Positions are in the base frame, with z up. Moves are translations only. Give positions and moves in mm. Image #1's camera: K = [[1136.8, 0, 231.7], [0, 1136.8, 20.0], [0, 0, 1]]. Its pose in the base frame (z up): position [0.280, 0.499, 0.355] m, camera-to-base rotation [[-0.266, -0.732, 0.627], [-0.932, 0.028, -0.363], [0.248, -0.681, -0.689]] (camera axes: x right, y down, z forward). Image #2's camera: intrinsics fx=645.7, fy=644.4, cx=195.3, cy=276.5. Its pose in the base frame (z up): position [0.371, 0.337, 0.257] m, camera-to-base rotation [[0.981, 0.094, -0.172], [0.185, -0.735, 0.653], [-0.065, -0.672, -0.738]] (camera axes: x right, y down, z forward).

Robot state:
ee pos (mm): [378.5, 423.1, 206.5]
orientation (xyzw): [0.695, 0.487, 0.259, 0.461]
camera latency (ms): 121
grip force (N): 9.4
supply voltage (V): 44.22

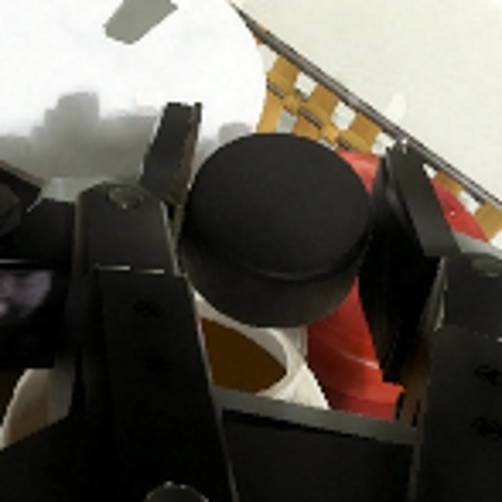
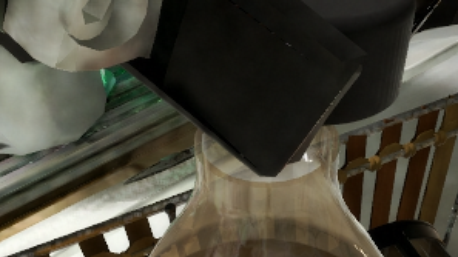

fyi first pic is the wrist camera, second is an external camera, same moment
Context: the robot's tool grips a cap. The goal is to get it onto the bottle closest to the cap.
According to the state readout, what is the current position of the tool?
[378.5, 423.1, 206.5]

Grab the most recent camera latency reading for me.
121 ms

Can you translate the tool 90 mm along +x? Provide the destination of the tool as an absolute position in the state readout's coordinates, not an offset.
[468.5, 423.1, 206.5]
